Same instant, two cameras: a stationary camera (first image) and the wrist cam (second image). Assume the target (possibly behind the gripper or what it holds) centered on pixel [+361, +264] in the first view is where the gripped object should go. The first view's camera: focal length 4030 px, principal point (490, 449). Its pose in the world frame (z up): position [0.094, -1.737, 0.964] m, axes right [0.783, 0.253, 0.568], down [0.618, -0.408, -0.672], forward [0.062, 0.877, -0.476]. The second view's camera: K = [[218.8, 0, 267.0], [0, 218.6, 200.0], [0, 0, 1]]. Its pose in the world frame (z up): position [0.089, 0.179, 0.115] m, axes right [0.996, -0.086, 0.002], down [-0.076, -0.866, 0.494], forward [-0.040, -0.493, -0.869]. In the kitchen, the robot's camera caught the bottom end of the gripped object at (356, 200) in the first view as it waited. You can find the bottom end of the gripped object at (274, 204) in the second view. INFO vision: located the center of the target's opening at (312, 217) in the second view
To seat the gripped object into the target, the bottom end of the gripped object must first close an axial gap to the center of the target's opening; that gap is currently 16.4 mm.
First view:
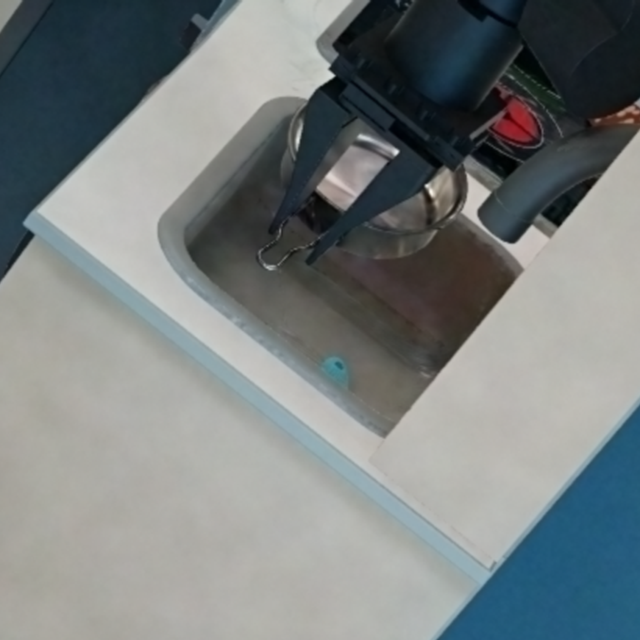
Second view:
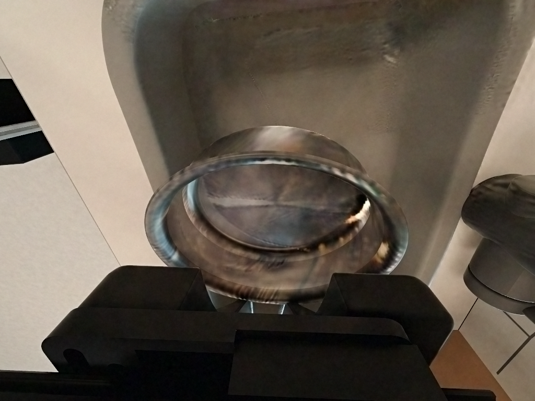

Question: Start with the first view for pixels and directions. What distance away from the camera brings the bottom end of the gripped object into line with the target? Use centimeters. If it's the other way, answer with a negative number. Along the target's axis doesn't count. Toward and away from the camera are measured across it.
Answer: -2.15
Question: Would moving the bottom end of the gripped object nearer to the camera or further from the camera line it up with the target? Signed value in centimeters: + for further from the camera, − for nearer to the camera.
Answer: -2.15
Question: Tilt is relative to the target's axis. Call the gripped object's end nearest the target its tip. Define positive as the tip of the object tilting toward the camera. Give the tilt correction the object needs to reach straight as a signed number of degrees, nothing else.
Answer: 15
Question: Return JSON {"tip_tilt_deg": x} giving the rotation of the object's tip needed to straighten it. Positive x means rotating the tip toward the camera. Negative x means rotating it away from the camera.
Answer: {"tip_tilt_deg": 15}
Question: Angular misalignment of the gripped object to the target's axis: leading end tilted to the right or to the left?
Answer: right
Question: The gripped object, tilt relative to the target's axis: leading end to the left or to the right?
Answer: right
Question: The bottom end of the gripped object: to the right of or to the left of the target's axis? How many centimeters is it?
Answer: left, 2.23 cm
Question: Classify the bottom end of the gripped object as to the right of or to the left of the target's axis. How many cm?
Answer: left, 2.23 cm
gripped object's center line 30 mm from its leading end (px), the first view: (378, 161)
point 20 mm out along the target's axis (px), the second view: (319, 239)
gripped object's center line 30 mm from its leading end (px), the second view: (270, 256)
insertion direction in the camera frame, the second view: [0.00, -0.49, 0.87]
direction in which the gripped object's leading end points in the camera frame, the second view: [0.09, -0.70, 0.71]
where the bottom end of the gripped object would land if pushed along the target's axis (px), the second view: (273, 189)
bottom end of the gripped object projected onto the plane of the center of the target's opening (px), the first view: (339, 222)
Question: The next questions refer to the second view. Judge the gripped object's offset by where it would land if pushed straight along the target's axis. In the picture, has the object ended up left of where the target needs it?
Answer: Yes
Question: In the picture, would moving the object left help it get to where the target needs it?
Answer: No
